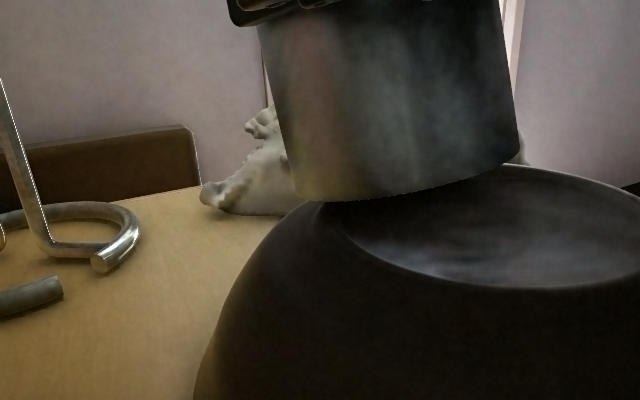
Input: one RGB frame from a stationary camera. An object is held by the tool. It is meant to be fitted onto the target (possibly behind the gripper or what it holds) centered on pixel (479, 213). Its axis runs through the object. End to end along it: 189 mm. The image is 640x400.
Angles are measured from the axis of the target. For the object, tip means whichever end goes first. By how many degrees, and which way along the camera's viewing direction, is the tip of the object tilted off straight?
6° toward the camera
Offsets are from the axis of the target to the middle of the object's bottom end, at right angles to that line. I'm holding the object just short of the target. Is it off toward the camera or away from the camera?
It's off away from the camera.
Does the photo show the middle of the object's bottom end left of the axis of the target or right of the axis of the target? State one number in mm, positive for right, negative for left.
-27.1
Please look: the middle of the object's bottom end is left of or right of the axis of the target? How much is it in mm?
Left, 27.1 mm
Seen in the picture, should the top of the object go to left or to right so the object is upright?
right
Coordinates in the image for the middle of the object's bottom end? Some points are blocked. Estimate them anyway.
[401, 168]
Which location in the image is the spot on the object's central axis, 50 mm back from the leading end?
[374, 28]
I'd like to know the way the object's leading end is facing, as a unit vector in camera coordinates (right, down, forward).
[0.23, 0.95, 0.21]
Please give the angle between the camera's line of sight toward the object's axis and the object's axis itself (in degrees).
79°
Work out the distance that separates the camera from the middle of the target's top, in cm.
14.8 cm
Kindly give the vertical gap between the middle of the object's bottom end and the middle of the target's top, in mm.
9.5 mm
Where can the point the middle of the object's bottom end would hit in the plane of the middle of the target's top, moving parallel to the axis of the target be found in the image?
[401, 192]
